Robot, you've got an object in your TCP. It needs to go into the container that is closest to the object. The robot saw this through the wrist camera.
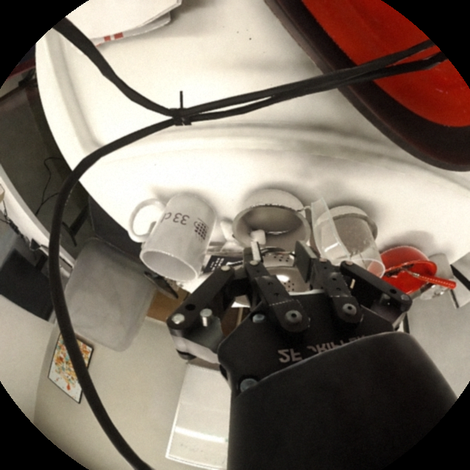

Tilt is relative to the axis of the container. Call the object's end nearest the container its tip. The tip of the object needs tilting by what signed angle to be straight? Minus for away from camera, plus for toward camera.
+3°
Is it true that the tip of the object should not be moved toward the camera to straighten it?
No
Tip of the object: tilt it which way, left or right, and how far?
11° to the right
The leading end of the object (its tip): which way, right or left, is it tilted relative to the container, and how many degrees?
Left, 11°
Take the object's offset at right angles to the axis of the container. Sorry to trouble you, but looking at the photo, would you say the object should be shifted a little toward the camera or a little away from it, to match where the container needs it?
toward
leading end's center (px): (267, 261)
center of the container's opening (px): (270, 233)
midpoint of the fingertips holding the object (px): (276, 251)
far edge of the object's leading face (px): (266, 272)
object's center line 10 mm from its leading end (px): (268, 268)
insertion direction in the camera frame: [0.19, -0.78, 0.60]
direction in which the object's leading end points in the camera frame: [0.00, -0.74, 0.67]
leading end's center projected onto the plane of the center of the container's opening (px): (269, 239)
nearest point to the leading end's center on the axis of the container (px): (268, 255)
